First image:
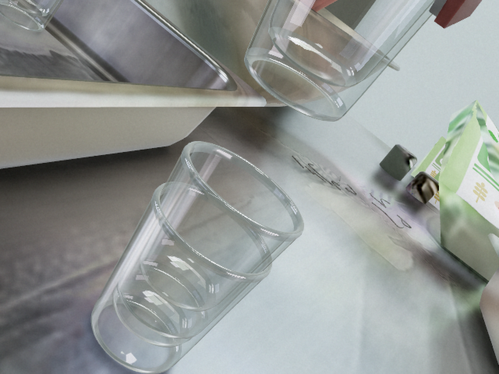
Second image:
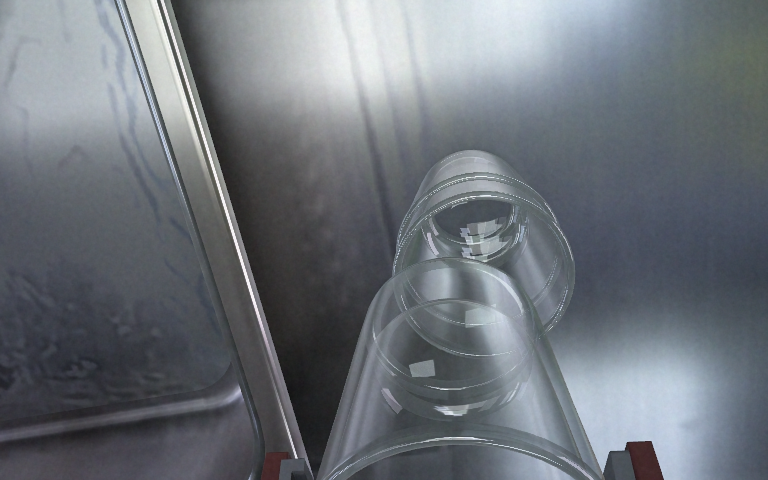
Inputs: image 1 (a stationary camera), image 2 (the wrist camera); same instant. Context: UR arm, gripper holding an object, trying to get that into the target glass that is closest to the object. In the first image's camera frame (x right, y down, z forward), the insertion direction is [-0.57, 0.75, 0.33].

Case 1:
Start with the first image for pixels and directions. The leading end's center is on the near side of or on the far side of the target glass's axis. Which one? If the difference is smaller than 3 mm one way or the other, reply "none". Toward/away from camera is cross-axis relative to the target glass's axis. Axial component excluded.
far side
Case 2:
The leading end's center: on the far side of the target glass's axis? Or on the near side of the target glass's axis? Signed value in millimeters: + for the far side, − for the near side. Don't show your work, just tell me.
7.5
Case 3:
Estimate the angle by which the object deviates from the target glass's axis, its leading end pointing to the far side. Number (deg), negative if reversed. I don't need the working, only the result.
9.6
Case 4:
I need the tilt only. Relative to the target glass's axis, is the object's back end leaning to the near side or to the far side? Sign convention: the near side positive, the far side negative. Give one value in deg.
9.6
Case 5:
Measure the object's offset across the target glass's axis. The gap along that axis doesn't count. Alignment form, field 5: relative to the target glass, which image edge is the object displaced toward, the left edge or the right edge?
Left edge
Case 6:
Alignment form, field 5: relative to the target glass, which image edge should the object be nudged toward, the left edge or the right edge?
Right edge
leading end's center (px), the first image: (292, 88)
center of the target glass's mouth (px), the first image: (246, 185)
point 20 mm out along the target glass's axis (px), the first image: (279, 142)
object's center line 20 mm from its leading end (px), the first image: (323, 38)
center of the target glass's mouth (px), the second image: (483, 280)
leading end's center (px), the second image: (450, 326)
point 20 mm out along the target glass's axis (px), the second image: (487, 311)
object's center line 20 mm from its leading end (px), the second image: (452, 384)
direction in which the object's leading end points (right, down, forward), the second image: [0.06, -0.51, 0.86]
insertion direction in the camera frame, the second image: [0.07, -0.34, 0.94]
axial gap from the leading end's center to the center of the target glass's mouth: 36.4 mm
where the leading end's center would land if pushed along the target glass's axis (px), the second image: (448, 267)
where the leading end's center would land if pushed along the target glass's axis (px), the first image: (234, 168)
